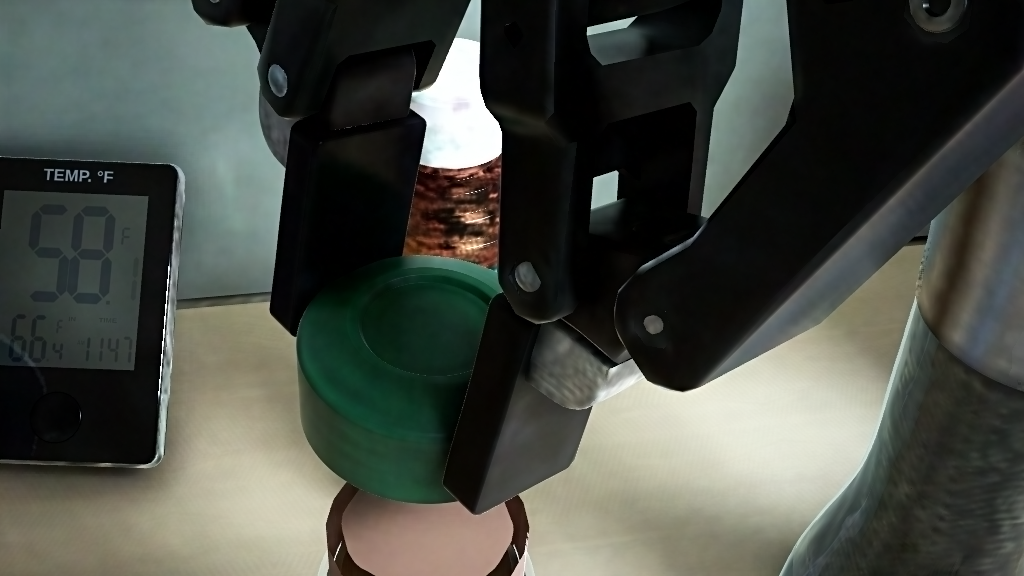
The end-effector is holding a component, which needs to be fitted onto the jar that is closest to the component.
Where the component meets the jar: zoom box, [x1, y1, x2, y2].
[220, 206, 590, 576]
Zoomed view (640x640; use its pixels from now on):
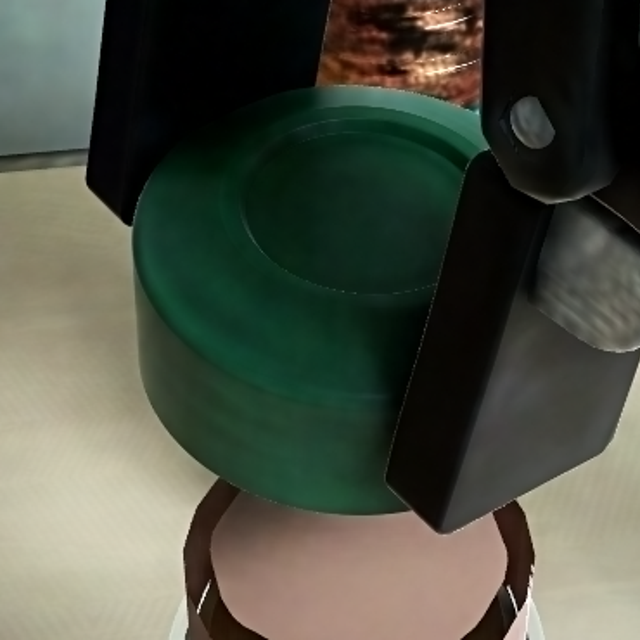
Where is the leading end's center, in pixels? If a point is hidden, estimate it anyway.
(352, 349)
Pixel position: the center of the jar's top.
(359, 546)
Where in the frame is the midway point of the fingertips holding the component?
(334, 329)
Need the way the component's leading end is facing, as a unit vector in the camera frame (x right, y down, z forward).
[-0.12, 0.75, 0.65]
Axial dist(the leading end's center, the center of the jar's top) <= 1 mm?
no
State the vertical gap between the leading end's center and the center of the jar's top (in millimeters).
24.0 mm
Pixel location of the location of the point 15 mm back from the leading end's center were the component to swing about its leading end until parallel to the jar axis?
(353, 237)
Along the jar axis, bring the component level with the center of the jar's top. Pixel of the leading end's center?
(350, 508)
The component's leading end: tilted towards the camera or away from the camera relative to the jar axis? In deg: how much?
0 degrees
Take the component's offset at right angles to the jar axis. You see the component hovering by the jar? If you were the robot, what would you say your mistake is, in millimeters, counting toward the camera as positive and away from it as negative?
-4.9 mm
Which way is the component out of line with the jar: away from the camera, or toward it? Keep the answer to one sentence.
It is out of line away from the camera.
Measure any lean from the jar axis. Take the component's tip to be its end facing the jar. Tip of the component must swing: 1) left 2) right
2
